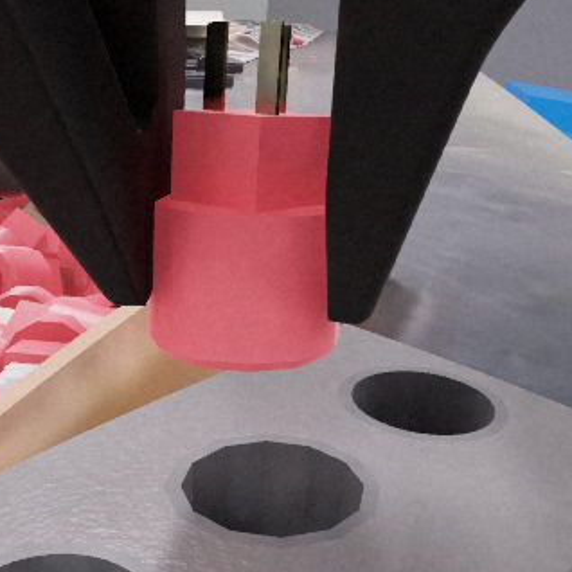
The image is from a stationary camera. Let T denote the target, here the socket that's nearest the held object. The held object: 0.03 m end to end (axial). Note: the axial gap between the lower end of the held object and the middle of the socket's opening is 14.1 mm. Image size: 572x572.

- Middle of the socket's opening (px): [273, 484]
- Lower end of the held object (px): [243, 343]
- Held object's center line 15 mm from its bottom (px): [251, 184]
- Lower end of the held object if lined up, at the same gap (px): [280, 353]
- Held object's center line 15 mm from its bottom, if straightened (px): [250, 186]
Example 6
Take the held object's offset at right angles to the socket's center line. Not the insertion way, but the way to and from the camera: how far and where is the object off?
2.0 mm too far from the camera
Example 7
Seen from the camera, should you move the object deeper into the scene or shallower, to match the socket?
Shallower
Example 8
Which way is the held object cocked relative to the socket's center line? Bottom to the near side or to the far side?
Near side
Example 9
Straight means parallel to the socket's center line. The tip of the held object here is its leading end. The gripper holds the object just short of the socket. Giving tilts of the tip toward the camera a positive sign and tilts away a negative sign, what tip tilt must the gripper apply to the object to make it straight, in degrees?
-5°
